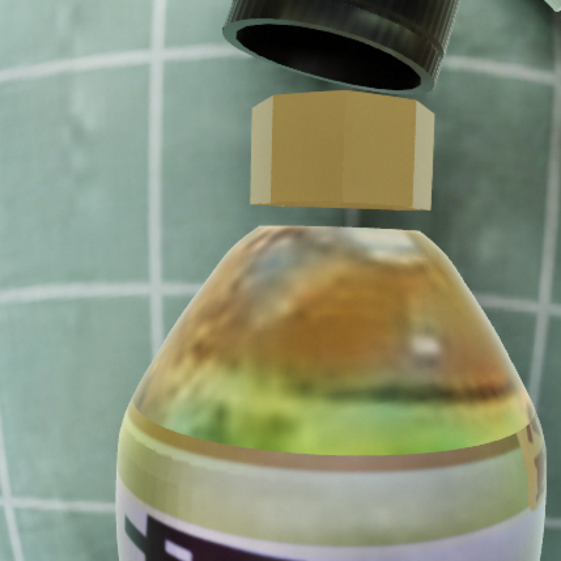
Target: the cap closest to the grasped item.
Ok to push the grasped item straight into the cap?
Not yet. Swing the grasped item's tail end 14° to the left, pivoting on its leading end. Shift the grasped item 4.1 mm to the left. Then slide it straight in.
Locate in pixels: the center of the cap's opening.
[328, 58]
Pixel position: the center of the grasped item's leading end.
[343, 108]
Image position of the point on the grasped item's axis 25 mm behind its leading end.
[338, 277]
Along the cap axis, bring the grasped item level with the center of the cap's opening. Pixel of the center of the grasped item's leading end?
[356, 65]
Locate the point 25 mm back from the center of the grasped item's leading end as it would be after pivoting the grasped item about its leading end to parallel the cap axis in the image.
[296, 271]
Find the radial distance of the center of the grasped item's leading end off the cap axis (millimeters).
4.1
